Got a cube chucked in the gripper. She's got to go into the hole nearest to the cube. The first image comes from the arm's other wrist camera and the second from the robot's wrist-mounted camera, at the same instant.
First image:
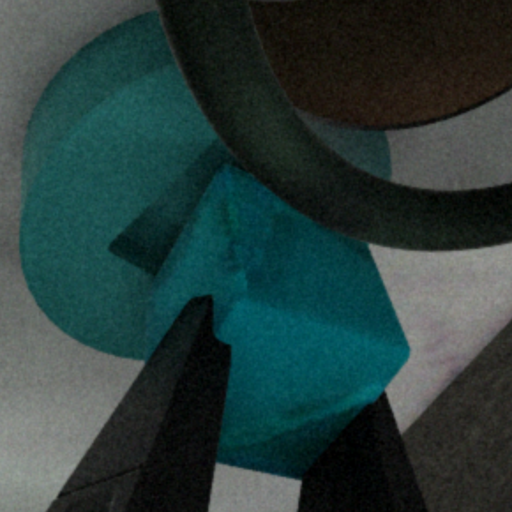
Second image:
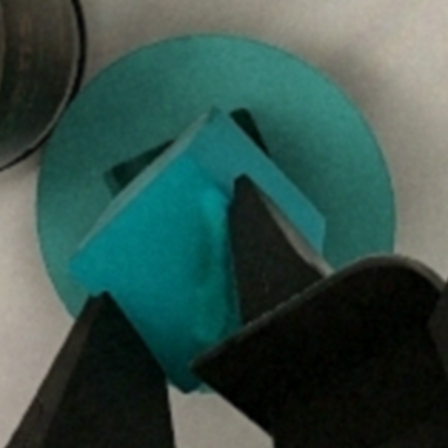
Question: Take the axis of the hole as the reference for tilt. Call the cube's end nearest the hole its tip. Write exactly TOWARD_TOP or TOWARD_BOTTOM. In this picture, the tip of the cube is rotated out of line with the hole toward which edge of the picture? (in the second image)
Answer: TOWARD_TOP
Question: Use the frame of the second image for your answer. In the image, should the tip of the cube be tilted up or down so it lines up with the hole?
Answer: down
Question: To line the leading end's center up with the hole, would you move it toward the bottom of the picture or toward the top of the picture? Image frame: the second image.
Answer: Down
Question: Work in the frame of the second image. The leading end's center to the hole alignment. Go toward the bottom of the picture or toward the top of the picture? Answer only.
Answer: Down
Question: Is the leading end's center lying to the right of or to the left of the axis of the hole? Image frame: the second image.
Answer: Right
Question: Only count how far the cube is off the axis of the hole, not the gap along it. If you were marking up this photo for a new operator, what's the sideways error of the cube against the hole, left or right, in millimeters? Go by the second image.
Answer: Right, 3.4 mm
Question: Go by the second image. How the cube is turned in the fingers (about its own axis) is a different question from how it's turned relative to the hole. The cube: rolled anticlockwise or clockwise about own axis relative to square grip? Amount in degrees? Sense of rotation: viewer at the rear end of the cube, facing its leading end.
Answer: Anticlockwise, 6 degrees
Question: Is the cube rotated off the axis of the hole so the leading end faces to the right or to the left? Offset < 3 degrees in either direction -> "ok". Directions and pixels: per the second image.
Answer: Right
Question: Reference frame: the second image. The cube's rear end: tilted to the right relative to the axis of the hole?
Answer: No
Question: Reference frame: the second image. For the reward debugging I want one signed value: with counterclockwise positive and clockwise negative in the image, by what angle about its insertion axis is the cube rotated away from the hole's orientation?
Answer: 18°
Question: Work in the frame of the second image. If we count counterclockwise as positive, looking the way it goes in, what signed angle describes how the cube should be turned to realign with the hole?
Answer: -18°
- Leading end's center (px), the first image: (251, 253)
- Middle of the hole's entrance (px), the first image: (226, 225)
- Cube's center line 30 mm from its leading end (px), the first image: (273, 353)
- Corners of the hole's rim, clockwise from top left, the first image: (100, 246), (235, 120), (335, 207), (219, 313)
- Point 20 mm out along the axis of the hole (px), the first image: (251, 283)
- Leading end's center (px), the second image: (217, 210)
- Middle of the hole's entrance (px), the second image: (207, 214)
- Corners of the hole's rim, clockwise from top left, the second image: (101, 172), (246, 105), (319, 258), (170, 321)
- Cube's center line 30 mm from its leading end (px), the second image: (187, 256)
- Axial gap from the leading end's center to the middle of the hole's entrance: 9.0 mm
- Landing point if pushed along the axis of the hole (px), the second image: (220, 203)
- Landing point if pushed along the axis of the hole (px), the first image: (241, 230)
